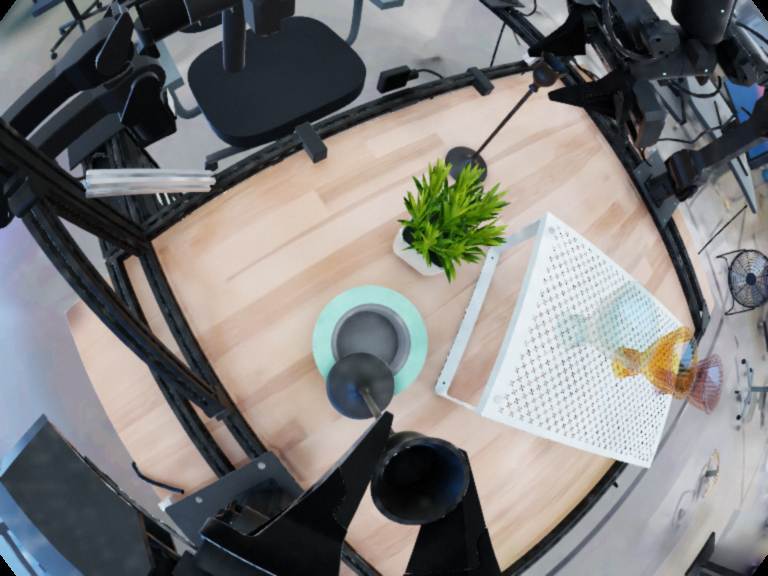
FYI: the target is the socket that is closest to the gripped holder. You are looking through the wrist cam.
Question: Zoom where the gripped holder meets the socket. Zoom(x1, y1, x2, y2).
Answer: zoom(270, 270, 490, 490)
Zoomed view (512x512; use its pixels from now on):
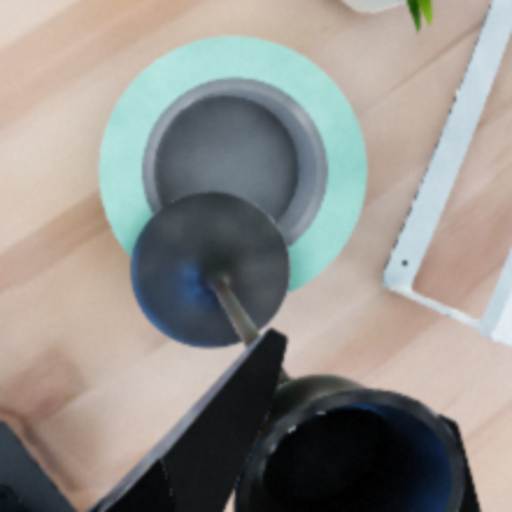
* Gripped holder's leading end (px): (210, 270)
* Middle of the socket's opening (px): (236, 171)
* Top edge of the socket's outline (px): (236, 89)
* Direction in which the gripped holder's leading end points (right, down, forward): [-0.16, 0.16, 0.98]

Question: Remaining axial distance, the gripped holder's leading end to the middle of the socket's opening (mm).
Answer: Unclear from nearly end-on: about 0 to 26 mm. A side view would settle it.
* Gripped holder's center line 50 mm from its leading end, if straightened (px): (225, 290)
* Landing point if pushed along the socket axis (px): (209, 269)

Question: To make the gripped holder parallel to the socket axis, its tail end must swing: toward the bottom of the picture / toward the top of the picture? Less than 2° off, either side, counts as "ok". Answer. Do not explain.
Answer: ok

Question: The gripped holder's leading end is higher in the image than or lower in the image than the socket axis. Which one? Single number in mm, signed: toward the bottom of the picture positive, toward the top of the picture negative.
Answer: 43.3

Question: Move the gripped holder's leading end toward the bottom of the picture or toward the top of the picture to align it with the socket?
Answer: Up

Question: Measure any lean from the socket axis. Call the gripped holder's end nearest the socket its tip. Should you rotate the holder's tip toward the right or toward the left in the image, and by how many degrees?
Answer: Toward the left, 2°

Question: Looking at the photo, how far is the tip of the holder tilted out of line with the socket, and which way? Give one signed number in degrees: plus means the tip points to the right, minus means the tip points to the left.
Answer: 2°
